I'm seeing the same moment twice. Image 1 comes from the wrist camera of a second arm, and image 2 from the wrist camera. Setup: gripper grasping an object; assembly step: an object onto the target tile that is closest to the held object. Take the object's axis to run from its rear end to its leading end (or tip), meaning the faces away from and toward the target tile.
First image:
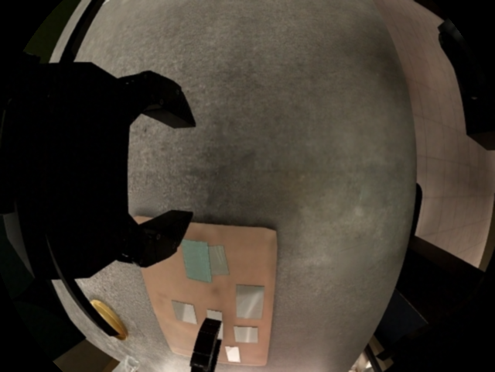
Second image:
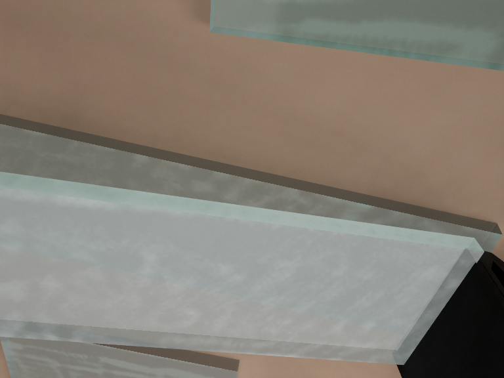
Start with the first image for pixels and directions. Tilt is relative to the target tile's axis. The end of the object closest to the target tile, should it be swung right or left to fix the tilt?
It should be swung right.
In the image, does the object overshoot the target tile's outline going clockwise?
Yes.
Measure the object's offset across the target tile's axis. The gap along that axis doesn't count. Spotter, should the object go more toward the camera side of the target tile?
No
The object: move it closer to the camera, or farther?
Farther
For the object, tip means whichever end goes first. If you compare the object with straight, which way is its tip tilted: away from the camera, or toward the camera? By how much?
Toward the camera, 12 degrees
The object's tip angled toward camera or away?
toward
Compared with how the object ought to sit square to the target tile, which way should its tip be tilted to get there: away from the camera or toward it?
Away from the camera
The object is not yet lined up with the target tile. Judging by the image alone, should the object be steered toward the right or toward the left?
Toward the left
